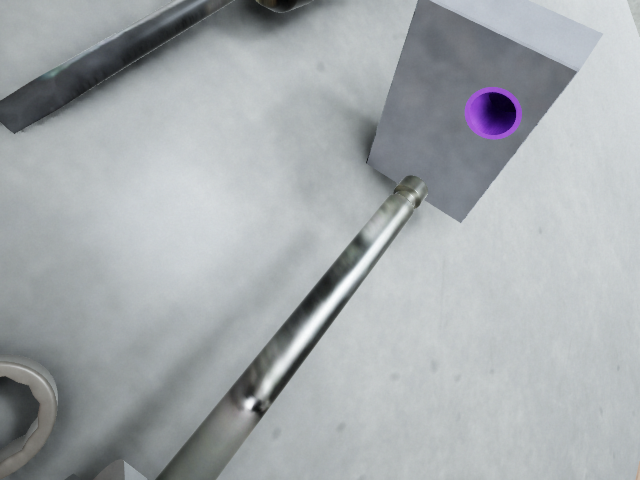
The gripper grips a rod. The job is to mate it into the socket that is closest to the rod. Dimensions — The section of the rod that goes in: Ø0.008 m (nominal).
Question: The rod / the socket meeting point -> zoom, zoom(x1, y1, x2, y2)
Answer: zoom(360, 40, 620, 300)
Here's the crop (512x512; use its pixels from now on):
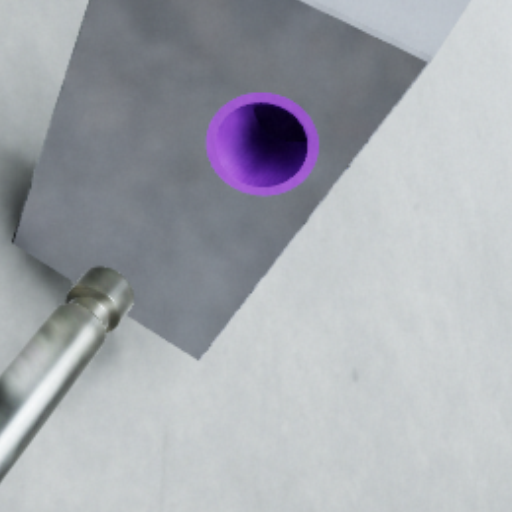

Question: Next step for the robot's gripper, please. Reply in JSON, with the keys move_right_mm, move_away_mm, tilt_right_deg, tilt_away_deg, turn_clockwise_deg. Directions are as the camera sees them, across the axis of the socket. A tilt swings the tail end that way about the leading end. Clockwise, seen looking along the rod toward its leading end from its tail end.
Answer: {"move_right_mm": 3.3, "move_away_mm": -17.2, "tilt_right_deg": -2, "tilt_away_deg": 0, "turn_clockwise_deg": 0}
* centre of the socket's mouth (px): (259, 146)
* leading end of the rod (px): (108, 289)
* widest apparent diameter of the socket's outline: 93 px
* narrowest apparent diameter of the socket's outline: 84 px
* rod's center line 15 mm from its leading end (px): (54, 357)
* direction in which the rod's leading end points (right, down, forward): [0.58, -0.65, 0.49]
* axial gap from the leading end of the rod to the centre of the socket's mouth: 19.2 mm
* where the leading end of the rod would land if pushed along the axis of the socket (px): (169, 216)
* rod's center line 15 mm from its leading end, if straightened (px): (51, 355)
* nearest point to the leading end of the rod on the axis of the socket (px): (197, 223)
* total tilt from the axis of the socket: 2 degrees
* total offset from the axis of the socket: 17.6 mm
